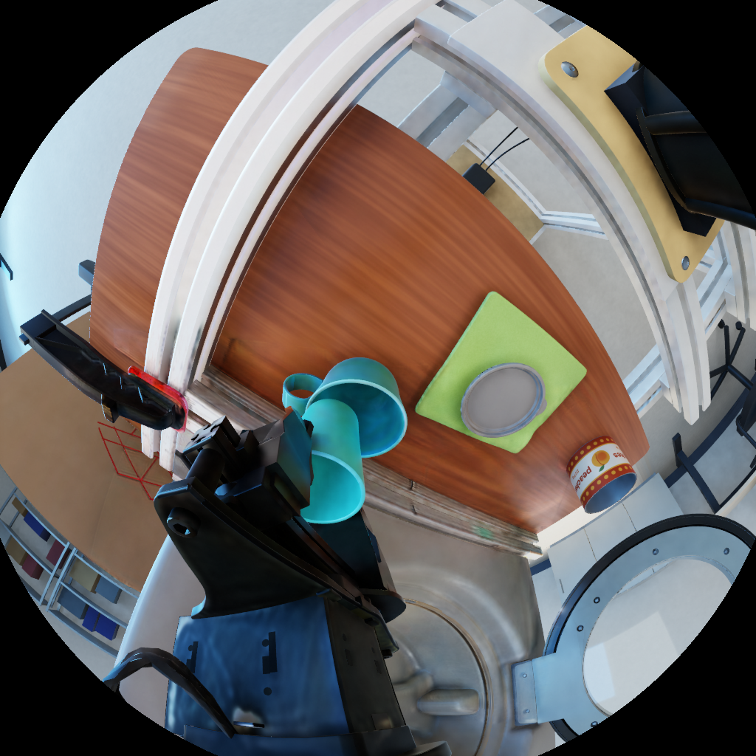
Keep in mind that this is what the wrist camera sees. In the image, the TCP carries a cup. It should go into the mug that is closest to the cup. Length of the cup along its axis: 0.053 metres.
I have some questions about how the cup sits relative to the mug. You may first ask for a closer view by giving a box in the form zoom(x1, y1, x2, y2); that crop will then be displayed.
zoom(210, 280, 490, 560)
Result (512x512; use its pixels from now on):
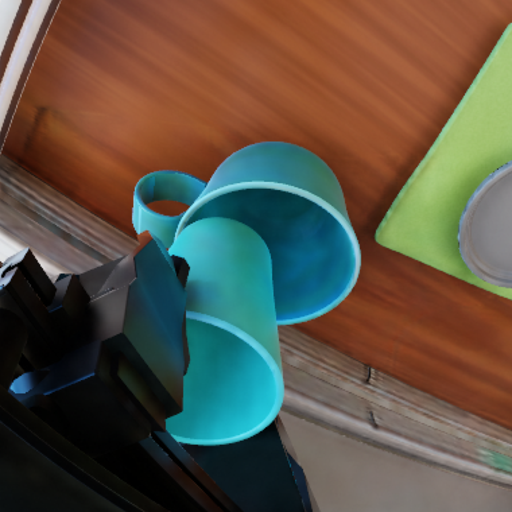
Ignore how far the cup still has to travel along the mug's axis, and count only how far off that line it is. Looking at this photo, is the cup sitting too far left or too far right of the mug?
It's sitting too far left.
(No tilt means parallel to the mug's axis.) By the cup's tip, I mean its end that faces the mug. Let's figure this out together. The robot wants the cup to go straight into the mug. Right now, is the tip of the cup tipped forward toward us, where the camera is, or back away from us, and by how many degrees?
Back away from us, 10 degrees.
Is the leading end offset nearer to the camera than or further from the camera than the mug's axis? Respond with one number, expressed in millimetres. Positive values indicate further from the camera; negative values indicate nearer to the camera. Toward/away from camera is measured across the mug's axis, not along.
-1.1
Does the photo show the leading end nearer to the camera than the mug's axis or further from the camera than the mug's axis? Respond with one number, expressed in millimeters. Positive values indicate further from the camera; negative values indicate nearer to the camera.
-1.1
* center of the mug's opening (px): [265, 263]
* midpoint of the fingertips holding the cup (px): [181, 360]
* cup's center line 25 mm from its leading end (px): [207, 310]
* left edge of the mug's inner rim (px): [179, 244]
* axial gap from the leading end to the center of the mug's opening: 4.1 mm
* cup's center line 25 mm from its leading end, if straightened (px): [206, 321]
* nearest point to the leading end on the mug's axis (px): [264, 272]
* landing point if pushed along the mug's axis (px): [224, 251]
